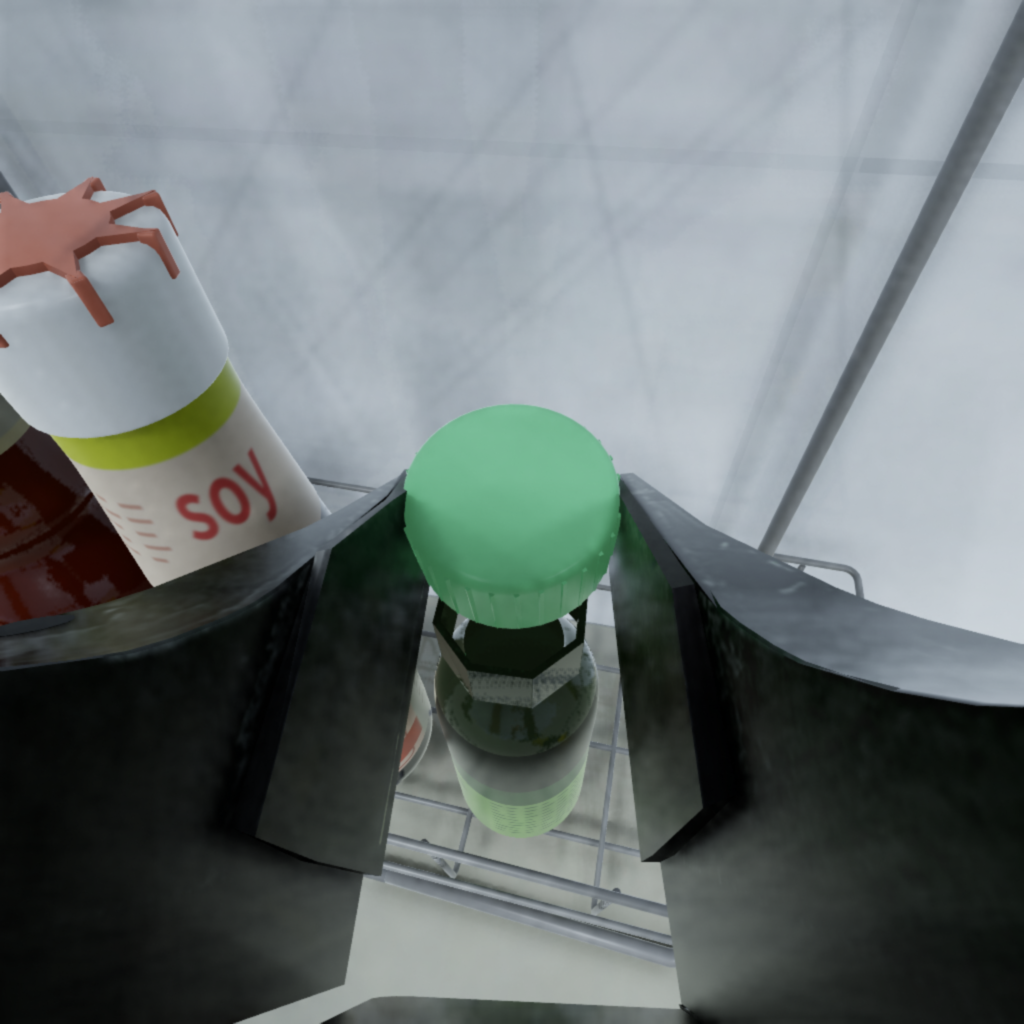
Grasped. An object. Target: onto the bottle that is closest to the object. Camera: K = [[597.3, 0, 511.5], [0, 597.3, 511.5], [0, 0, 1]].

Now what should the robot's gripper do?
Swing the object's rear end 9 degrees away from the camera, pivoting on its leading end. Shift the object 1.1 mm left and 8.0 mm towards the camera. Then slide it straight on.
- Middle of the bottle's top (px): (513, 604)
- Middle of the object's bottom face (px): (514, 535)
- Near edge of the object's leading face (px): (521, 631)
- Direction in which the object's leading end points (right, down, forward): [0.04, 0.48, 0.87]
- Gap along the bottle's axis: 11.4 mm
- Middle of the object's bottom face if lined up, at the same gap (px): (510, 572)
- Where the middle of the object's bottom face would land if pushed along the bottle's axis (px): (516, 568)
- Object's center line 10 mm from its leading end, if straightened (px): (512, 502)
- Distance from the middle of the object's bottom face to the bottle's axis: 8.1 mm
